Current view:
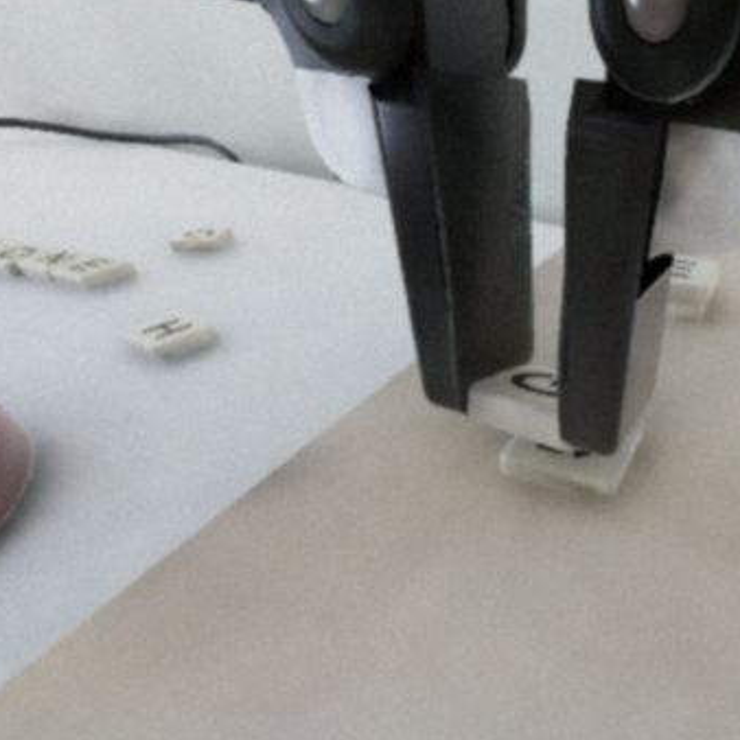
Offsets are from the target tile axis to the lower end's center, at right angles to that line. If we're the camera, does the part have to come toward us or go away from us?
away from us
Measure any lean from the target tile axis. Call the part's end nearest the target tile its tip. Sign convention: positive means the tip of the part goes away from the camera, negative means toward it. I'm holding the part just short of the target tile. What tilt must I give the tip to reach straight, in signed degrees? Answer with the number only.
16
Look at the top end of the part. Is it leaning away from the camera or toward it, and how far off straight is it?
Away from the camera, 16 degrees
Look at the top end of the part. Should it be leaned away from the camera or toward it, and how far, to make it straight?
Toward the camera, 16 degrees
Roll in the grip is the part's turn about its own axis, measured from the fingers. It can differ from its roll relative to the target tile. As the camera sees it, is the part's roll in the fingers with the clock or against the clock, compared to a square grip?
with the clock
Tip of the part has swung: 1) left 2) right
1
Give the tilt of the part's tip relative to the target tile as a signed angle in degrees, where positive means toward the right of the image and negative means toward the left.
-9°
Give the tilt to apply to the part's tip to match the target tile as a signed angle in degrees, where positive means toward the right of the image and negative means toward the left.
+9°
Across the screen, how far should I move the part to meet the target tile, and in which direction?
4.6 mm to the right
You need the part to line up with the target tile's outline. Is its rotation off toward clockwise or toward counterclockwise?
It's off toward clockwise.
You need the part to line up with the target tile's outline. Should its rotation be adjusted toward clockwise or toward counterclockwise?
It should be adjusted toward counterclockwise.
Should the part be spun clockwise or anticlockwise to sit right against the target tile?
anticlockwise
